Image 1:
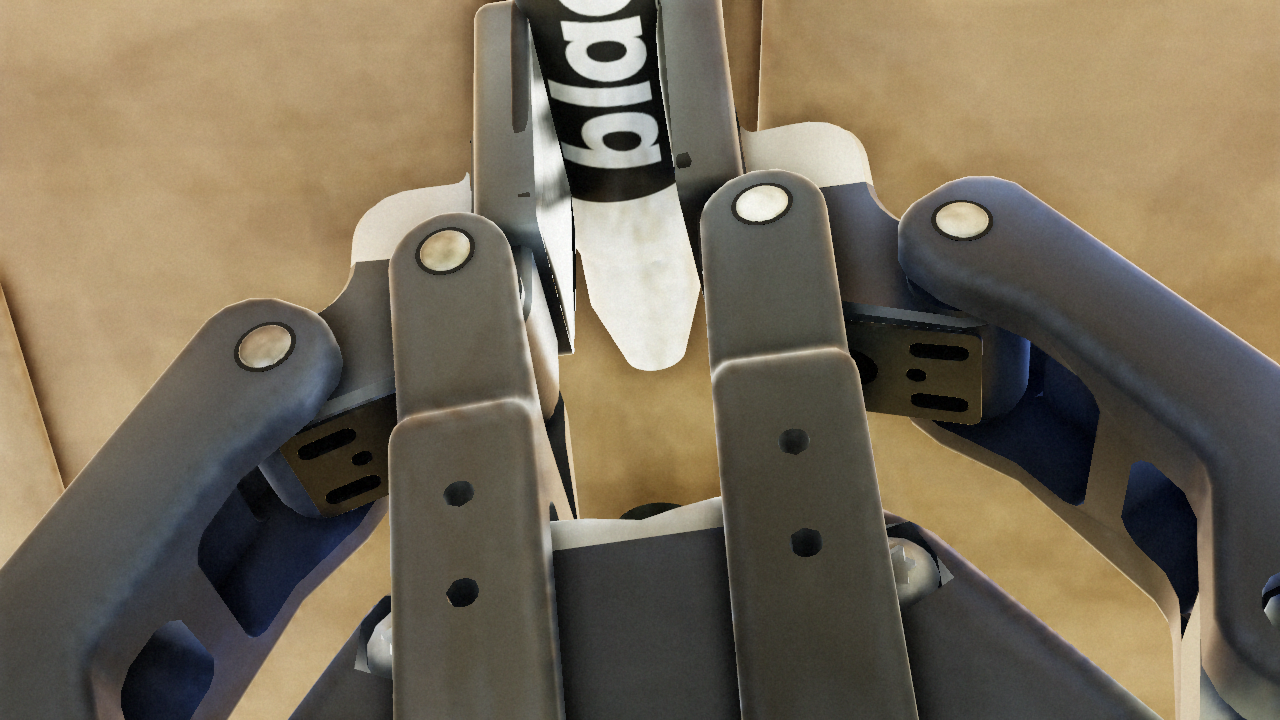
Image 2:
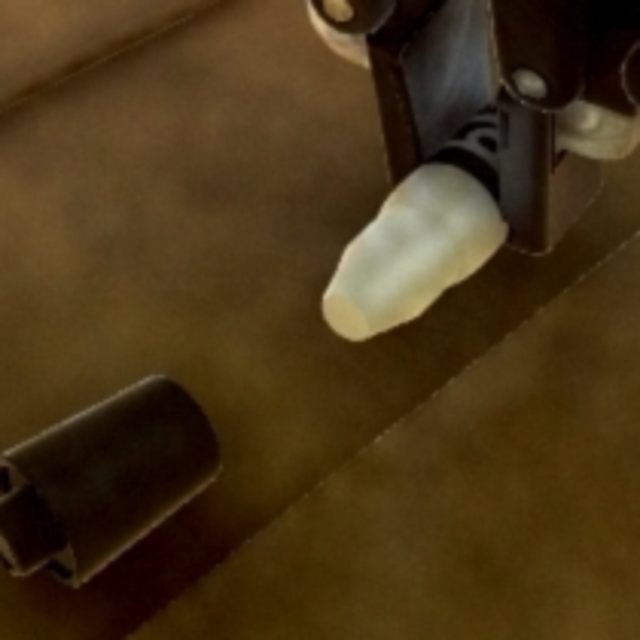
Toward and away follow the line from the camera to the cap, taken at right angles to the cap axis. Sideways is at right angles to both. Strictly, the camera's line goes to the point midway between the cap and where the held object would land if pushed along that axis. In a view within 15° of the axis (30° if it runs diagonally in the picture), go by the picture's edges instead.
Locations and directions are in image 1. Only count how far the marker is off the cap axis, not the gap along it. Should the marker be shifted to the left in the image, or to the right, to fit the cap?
It should be shifted to the right.

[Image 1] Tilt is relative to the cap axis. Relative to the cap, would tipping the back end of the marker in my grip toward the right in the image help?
Yes

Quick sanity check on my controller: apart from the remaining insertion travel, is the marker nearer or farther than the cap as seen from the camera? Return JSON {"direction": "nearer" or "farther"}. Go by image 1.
{"direction": "farther"}

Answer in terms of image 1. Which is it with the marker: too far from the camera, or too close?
Too far from the camera, 2 mm.

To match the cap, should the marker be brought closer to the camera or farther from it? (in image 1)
Closer

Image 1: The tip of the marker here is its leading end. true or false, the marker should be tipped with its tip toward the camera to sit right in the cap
true
